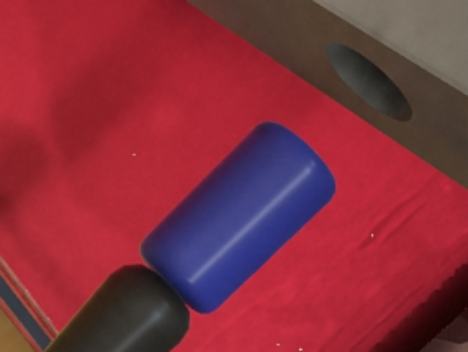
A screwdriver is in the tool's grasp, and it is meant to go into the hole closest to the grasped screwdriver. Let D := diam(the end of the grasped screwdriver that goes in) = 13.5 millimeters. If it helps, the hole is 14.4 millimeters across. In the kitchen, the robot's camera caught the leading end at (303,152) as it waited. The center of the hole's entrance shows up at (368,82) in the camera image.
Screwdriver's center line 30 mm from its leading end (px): (134,320)
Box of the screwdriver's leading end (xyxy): [265, 114, 342, 188]
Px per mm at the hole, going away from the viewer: 2.4
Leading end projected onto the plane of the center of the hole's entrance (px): (376,77)
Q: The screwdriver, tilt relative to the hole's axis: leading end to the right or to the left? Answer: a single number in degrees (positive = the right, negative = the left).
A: 1
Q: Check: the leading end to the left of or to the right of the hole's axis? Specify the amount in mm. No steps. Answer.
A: Right, 0.3 mm
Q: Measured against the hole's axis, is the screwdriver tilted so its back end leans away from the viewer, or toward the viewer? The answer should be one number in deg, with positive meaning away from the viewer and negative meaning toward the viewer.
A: 0
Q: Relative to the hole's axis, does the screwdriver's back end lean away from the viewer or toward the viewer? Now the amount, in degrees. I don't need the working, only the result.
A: 0°
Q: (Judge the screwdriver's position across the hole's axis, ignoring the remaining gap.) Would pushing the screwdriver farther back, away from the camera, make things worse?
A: No
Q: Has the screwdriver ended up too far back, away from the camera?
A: No
